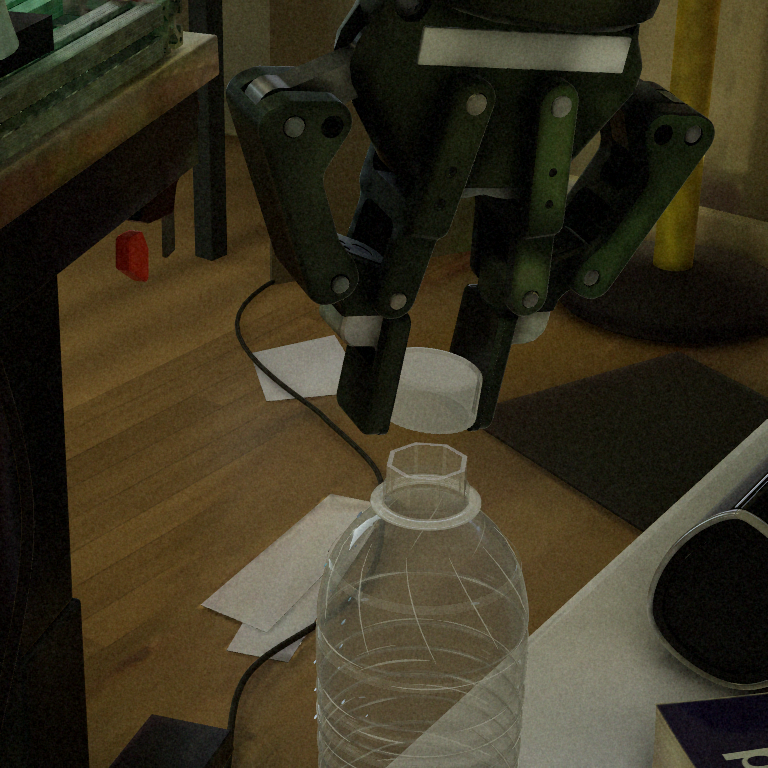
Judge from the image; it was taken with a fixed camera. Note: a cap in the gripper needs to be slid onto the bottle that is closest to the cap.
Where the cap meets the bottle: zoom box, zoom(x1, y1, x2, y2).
zoom(290, 310, 490, 510)
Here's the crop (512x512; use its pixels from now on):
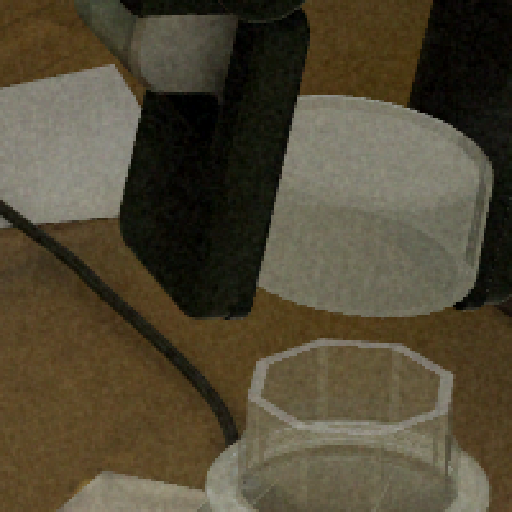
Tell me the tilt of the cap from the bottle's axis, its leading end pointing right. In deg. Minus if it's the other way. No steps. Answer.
-8
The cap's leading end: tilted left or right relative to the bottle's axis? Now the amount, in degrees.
left, 8°
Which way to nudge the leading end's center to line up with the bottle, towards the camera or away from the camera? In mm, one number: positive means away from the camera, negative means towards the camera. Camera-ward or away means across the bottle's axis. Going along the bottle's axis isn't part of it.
-3
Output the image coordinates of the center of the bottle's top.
[350, 386]
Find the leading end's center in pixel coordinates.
[345, 256]
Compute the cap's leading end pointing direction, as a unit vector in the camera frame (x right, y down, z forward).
[-0.15, 0.89, 0.42]
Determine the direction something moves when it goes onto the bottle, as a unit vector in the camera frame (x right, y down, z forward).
[-0.02, 0.90, 0.43]
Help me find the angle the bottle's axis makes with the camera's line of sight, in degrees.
62°
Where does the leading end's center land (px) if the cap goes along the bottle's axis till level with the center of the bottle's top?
[342, 375]
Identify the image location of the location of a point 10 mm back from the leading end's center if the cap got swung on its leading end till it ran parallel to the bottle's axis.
[348, 175]
